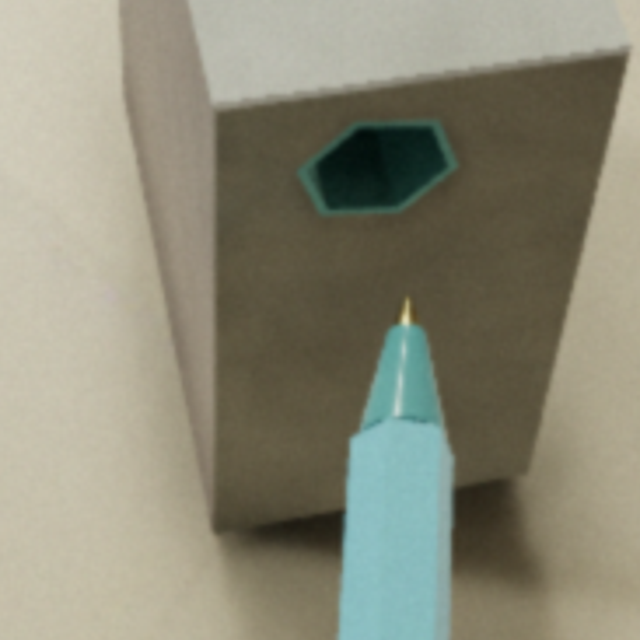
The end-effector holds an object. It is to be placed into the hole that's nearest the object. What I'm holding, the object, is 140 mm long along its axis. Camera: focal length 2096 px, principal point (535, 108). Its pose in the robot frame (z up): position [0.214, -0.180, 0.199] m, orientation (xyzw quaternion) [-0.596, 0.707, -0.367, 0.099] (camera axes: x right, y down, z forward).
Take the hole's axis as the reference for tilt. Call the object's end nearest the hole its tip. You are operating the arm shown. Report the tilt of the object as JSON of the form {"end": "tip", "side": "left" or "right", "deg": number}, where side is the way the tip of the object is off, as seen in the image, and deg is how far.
{"end": "tip", "side": "right", "deg": 14.4}
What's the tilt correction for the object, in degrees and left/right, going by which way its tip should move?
14.4° left
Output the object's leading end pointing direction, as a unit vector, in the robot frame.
[0.96, -0.28, -0.01]
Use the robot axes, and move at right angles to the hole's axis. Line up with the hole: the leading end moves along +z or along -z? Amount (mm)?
-z, 4.3 mm
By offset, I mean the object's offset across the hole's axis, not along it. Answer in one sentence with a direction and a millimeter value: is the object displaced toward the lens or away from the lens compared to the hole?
It is displaced 5.0 mm toward the lens.
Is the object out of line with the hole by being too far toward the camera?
Yes
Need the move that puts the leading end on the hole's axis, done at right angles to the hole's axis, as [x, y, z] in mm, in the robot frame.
[0.0, -2.6, -4.3]
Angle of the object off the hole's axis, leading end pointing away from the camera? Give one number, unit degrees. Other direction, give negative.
7.4
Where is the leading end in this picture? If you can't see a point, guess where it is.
(408, 299)
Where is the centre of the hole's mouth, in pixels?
(378, 168)
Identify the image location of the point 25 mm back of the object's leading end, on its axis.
(396, 577)
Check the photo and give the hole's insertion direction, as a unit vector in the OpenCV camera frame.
[-0.27, -0.77, 0.58]
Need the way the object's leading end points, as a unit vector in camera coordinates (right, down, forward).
[-0.01, -0.74, 0.68]
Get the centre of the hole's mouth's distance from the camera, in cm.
18.2 cm
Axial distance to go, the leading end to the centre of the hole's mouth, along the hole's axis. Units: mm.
16.5 mm
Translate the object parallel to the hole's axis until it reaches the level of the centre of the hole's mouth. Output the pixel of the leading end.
(362, 138)
